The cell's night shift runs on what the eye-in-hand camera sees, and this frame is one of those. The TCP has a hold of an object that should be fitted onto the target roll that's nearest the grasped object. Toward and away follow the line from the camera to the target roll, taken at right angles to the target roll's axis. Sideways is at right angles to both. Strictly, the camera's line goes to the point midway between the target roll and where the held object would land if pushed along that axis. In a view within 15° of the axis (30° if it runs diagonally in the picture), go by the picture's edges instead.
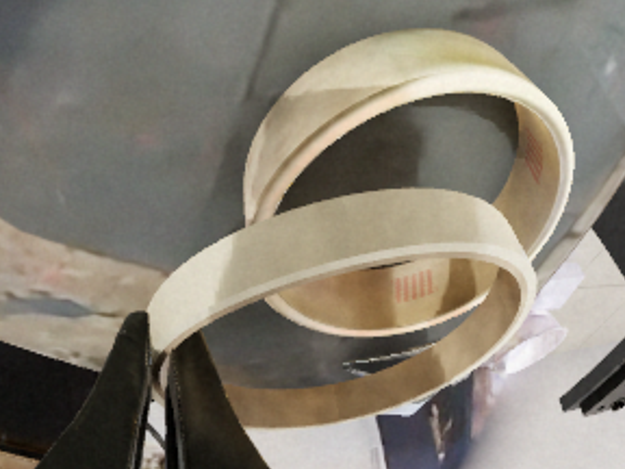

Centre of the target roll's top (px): (423, 236)
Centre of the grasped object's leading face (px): (337, 323)
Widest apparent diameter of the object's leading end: 380 px
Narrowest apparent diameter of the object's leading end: 184 px
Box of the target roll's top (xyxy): [245, 73, 572, 338]
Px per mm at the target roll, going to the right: 3.9

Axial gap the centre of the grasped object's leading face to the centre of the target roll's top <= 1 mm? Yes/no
No
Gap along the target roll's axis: 18.6 mm
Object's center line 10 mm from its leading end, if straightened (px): (343, 360)
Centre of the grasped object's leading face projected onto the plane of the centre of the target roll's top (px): (327, 264)

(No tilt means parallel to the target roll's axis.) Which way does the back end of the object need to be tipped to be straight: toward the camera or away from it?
The back end needs to be tipped toward the camera.

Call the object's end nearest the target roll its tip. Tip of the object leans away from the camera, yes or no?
No

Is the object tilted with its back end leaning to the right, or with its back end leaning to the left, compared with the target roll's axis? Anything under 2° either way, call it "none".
none

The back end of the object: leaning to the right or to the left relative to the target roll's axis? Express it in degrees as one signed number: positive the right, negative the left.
1
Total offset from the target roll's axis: 25.6 mm
